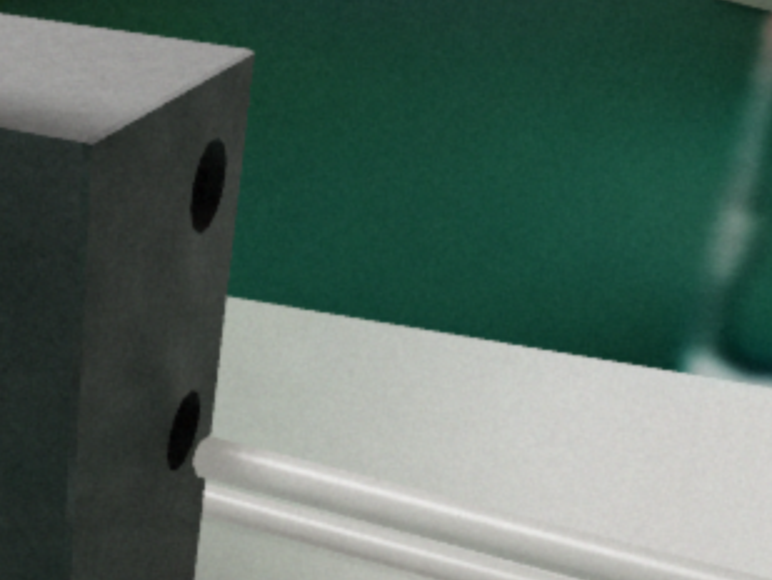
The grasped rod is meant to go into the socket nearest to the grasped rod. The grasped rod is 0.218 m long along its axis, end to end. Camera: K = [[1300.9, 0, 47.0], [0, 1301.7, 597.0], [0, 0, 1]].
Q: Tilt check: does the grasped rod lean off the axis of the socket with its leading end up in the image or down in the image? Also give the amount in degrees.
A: 0°
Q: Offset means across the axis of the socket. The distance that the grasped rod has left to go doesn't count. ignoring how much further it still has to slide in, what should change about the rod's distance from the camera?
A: make it farther
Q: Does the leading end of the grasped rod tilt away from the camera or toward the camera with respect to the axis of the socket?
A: away
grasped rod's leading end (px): (199,455)
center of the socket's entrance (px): (184,430)
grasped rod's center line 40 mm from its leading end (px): (575,553)
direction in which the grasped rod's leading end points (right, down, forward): [-0.85, -0.29, 0.44]
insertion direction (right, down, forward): [-0.89, -0.29, 0.36]
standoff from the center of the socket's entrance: 3 mm
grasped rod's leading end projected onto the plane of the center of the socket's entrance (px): (172,447)
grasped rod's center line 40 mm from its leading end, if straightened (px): (576,555)
